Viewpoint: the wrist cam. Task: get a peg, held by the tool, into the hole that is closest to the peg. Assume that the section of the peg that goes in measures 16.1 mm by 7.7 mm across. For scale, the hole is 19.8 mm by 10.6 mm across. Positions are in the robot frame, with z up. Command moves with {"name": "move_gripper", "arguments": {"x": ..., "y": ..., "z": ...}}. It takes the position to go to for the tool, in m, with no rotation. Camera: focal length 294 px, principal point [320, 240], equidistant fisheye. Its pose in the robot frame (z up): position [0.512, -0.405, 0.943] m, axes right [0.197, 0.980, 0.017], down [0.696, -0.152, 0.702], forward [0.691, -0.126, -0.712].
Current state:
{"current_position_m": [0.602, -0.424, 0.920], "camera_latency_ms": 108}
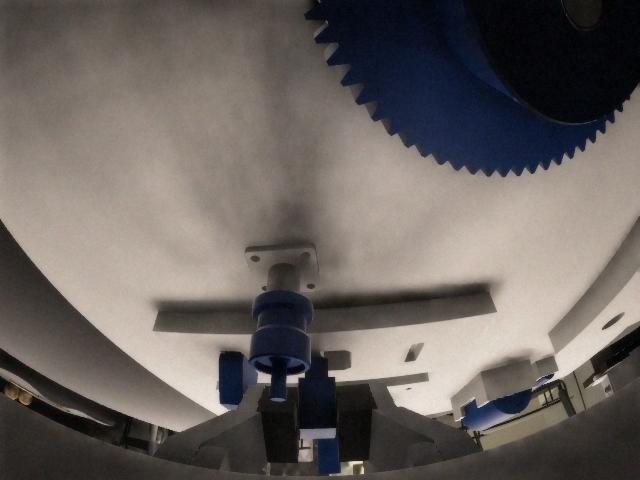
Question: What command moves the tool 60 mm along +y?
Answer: {"name": "move_gripper", "arguments": {"x": 0.602, "y": -0.364, "z": 0.920}}
